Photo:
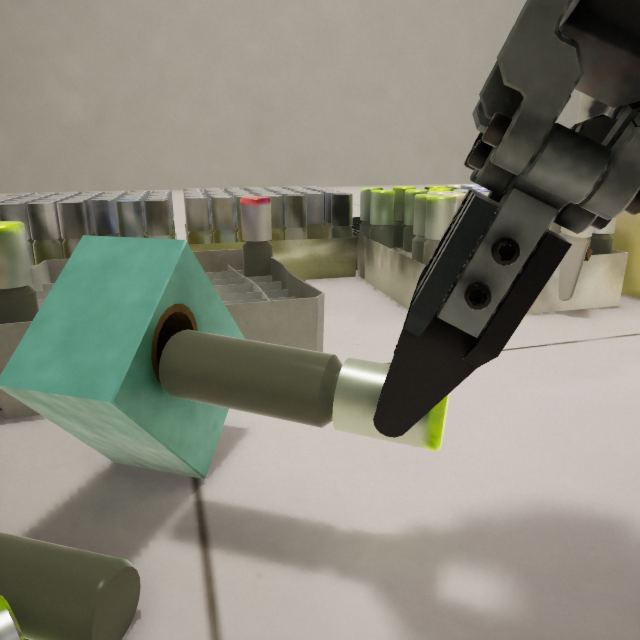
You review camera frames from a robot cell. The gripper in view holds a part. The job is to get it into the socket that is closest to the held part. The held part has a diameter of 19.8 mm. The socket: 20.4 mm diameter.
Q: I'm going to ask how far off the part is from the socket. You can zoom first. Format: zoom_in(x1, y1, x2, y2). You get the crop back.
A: zoom_in(70, 130, 430, 490)
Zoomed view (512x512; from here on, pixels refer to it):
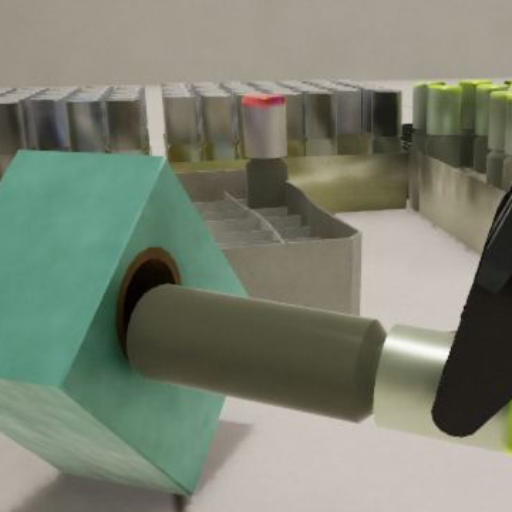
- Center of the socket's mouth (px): [151, 307]
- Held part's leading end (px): [150, 330]
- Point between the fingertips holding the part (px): [451, 411]
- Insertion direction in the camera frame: [-0.95, -0.08, 0.29]
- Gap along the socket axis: 2 mm
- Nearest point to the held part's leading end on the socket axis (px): [160, 308]
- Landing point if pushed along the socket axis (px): [141, 329]
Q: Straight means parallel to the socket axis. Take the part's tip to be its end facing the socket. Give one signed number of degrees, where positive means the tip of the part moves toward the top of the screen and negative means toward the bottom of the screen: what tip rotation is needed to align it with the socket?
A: -3
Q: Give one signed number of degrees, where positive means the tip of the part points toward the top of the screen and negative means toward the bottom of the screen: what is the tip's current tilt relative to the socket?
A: 3
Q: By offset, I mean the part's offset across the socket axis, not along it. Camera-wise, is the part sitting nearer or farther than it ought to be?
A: nearer
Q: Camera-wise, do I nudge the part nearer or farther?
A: farther
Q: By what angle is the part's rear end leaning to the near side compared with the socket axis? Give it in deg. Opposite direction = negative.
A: -1
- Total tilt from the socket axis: 4°
